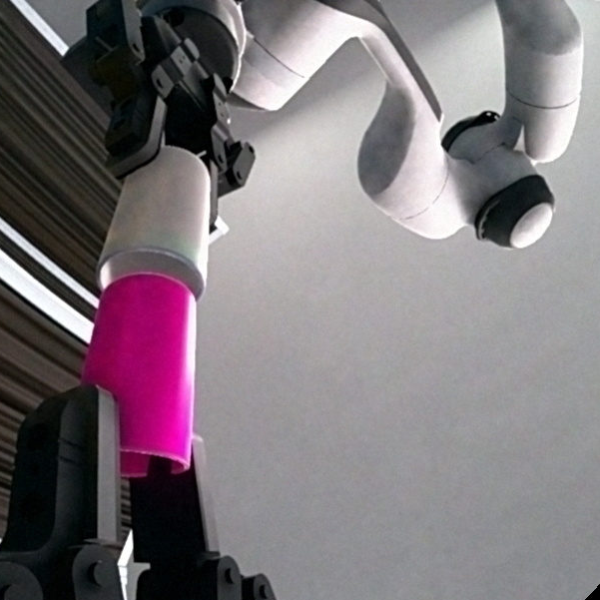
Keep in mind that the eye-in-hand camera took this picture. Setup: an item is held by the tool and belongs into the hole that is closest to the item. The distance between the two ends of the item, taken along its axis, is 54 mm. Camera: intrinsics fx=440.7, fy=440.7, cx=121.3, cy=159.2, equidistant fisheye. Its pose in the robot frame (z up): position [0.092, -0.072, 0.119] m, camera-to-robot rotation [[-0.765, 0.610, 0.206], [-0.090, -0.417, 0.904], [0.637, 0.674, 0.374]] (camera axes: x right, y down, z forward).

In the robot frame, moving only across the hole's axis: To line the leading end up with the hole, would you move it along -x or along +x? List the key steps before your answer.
Move right ≈ -0.2 mm, along [-0.68, -0.25, 0.69]
Move to the far side ≈ 1.6 mm, along [0.65, 0.22, 0.73]
x: -0.2 × -0.68 + 1.6 × 0.65 = 1.2 mm
So: +x

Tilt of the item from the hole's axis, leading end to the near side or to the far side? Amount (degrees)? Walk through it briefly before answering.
Leading end at (148, 295)
50 mm back along its center line: (133, 450)
If it were straight, that would be at (120, 448)
The difference has a component of 0.2 px to the far side
At about 0.98 px/mm, that's 0.2 / 0.98 = 0.2 mm
Its tail end leans asin(0.2 / 50) = 0° that way
So: 0°

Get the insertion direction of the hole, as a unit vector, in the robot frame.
[-0.33, 0.94, 0.01]

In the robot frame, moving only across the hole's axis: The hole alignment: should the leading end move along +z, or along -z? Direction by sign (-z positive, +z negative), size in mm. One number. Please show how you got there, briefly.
Move right ≈ -0.2 mm, along [-0.68, -0.25, 0.69]
Move to the far side ≈ 1.6 mm, along [0.65, 0.22, 0.73]
z: -0.2 × 0.69 + 1.6 × 0.73 = 1.0 mm
So: -1.0

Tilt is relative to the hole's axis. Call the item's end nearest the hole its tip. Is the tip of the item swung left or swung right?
It's swung left.

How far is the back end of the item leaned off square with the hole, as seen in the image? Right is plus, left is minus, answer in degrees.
4°

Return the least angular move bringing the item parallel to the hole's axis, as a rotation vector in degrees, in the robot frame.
[3, 1, 3]
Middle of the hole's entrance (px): (149, 284)
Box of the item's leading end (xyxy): [105, 268, 192, 318]
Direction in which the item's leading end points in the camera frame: [0.11, -0.60, 0.79]
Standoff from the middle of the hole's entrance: 5.6 mm
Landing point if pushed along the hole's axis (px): (150, 282)
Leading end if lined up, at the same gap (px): (147, 298)
